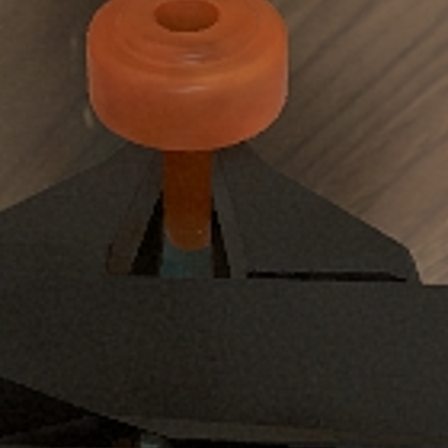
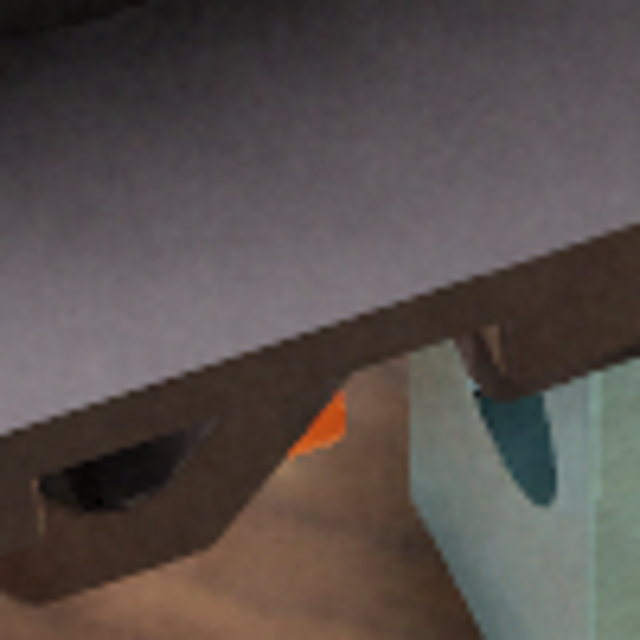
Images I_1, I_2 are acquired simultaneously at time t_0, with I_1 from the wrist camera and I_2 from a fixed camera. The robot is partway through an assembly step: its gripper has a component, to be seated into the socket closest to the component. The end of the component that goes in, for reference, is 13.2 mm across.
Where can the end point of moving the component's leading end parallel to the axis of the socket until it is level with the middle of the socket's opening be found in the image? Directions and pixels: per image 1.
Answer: [191, 267]
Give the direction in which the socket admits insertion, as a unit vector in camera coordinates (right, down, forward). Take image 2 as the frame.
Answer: [0.90, -0.31, 0.31]
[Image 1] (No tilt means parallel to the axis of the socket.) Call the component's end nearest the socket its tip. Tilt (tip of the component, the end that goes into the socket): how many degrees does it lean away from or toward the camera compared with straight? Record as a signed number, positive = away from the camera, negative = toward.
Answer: 2°
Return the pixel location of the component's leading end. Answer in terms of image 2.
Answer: [321, 370]
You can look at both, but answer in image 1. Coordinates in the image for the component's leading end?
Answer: [190, 233]
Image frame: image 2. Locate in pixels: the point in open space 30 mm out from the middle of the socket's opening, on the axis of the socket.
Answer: [73, 522]
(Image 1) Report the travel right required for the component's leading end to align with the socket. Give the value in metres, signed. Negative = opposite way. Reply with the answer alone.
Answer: -0.0087
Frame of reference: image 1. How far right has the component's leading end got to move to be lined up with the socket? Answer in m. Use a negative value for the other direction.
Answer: -0.0087
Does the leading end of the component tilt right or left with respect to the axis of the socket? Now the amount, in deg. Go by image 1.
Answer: 1 deg left
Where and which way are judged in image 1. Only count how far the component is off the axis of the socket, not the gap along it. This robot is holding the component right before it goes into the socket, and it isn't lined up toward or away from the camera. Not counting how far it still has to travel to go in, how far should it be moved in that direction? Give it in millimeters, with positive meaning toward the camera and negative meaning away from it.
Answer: +5.6 mm
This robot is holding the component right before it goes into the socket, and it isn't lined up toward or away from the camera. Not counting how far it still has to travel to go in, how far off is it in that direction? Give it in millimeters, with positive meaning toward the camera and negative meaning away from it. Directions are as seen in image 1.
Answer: -5.6 mm
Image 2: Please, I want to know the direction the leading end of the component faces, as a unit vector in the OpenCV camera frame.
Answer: [0.90, -0.28, 0.32]
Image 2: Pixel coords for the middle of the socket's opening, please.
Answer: [501, 376]
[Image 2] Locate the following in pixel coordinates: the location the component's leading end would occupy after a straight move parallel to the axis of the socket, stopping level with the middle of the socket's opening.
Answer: [449, 327]
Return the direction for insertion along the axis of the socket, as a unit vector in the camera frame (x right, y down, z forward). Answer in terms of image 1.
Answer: [0.02, 0.79, 0.61]
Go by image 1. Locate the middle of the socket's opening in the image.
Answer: [149, 290]
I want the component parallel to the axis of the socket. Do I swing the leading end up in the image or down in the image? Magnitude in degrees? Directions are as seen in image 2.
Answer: 2 deg up
